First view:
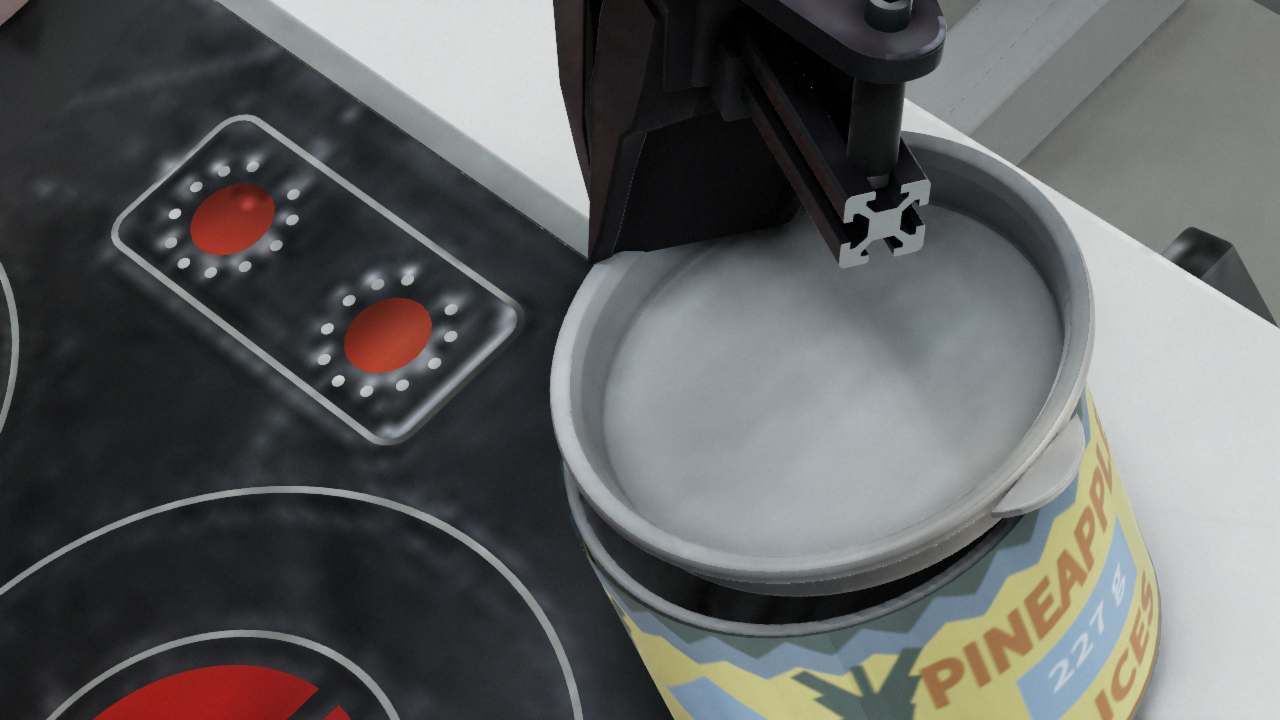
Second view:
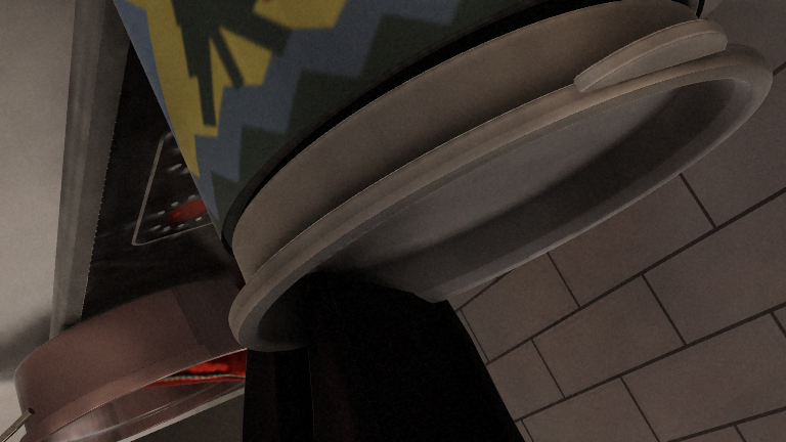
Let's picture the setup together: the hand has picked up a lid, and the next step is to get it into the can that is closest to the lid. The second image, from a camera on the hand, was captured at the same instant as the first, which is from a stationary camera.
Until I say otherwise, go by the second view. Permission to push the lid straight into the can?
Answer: Not yet. Move the lid 0.8 mm to the right and 3.5 mm further from the camera. Then push it straight in.
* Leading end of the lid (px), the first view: (836, 392)
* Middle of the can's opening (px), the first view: (812, 411)
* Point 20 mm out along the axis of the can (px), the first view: (768, 312)
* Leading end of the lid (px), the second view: (465, 155)
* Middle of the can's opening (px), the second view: (464, 140)
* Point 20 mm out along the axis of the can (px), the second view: (543, 286)
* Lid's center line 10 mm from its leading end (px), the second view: (504, 230)
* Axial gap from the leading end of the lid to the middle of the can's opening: 2.6 mm
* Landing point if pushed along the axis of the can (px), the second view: (455, 136)
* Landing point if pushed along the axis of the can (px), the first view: (841, 405)
